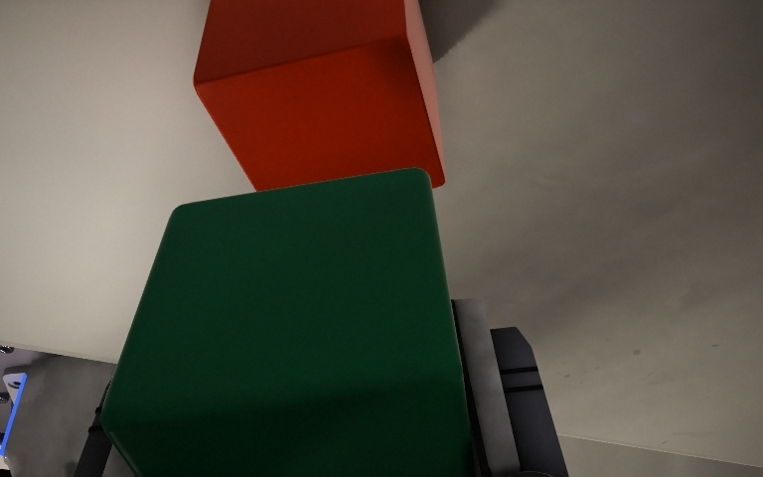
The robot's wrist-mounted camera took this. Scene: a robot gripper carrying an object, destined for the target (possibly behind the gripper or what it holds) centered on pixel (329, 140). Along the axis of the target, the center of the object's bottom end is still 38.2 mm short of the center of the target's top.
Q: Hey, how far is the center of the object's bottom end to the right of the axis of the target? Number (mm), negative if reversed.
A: 0
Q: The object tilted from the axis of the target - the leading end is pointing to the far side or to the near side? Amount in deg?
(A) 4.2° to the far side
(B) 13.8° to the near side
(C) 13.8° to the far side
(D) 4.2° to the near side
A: C
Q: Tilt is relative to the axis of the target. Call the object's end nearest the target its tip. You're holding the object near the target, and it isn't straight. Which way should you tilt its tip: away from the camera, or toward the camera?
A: toward
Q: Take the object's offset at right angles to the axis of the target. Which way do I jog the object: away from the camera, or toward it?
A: toward
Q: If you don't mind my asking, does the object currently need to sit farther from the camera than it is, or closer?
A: closer
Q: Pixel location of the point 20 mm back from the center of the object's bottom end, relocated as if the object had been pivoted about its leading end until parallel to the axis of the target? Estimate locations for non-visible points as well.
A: (322, 365)
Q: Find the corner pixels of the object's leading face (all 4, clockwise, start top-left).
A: (170, 201), (427, 160), (452, 344), (245, 373)
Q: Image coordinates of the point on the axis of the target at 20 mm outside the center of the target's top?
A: (327, 203)
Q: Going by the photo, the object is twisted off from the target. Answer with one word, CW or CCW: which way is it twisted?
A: CW
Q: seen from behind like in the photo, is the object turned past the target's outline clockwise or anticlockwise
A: clockwise
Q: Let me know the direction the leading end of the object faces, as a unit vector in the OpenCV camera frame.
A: [-0.04, -0.62, 0.78]
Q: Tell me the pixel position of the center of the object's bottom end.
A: (325, 279)
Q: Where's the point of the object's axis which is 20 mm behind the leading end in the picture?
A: (322, 351)
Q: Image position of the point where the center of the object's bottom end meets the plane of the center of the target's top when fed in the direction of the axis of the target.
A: (329, 151)
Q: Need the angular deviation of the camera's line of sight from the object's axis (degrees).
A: 41.8
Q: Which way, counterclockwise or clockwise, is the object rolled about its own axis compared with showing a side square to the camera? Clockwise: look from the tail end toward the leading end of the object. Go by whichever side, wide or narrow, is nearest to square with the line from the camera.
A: Counterclockwise
